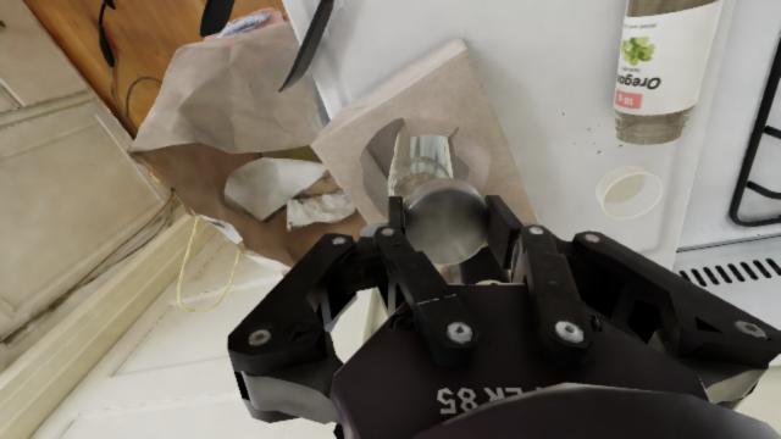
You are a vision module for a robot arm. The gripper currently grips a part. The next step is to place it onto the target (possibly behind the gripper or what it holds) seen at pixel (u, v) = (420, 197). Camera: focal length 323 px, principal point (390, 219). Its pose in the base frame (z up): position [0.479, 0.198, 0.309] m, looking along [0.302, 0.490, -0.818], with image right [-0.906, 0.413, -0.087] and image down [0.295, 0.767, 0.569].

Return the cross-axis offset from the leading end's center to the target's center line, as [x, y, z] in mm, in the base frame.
[13.6, 1.0, 0.0]

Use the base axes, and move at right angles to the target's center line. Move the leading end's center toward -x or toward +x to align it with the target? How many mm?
13.6 mm +x
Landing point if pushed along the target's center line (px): (440, 189)

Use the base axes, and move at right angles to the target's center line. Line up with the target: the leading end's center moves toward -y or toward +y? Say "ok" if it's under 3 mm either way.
ok

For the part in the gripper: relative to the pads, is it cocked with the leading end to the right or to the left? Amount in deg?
0 deg

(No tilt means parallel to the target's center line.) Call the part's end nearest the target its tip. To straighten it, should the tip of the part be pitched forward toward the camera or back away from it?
The tip should be pitched forward toward the camera.

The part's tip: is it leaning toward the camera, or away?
away
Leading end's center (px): (442, 217)

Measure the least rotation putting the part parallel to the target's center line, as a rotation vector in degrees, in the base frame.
[-5, 9, 0]

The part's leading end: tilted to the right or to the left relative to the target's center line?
Left

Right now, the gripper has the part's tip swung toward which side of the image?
Left

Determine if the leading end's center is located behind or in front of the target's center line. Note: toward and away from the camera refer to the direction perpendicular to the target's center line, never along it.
In front

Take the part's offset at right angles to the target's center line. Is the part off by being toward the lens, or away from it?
Toward the lens, 5.5 mm.
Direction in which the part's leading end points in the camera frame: [-0.02, -0.44, 0.90]
